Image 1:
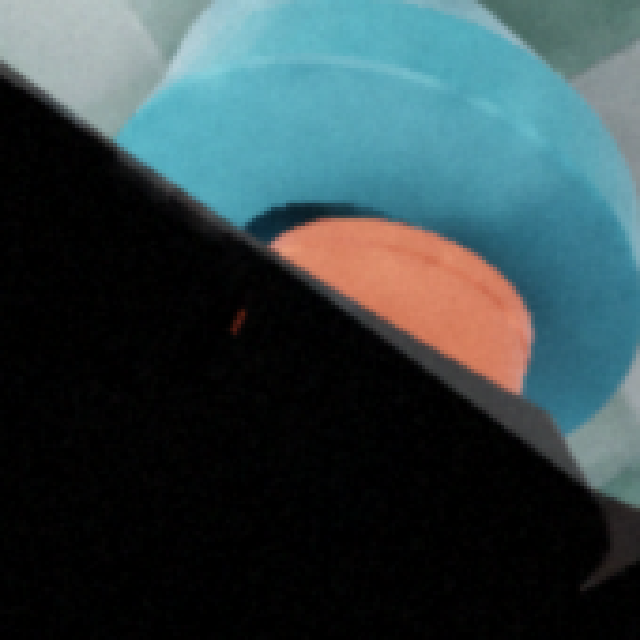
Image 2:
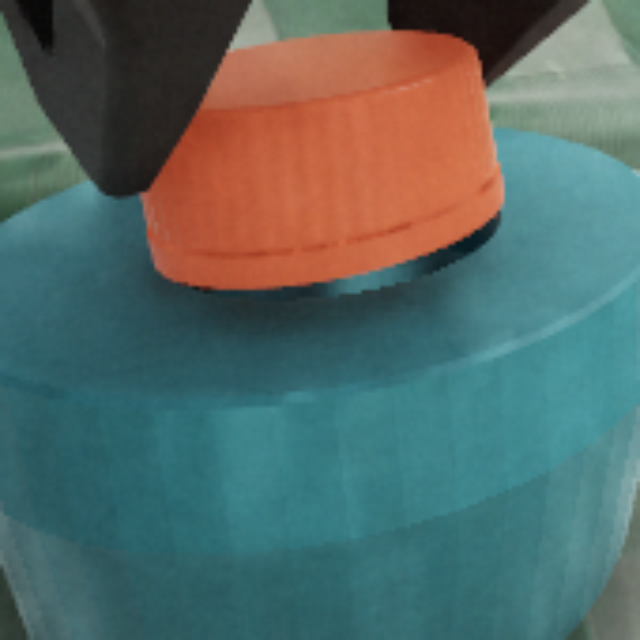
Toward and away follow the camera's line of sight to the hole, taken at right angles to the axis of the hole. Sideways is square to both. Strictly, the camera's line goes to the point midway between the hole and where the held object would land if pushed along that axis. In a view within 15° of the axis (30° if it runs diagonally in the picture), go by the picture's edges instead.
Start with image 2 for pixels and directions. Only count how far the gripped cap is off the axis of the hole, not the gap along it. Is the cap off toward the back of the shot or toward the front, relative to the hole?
Toward the front

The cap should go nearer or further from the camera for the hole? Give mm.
Further, 6.4 mm.

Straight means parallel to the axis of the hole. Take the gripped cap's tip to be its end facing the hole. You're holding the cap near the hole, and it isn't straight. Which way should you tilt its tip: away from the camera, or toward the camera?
away

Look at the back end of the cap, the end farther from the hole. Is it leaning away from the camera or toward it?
Away

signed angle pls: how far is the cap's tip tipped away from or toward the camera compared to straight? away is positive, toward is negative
-4°

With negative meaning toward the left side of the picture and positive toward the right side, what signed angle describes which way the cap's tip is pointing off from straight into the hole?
+4°

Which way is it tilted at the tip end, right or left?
right

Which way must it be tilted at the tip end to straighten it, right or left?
left
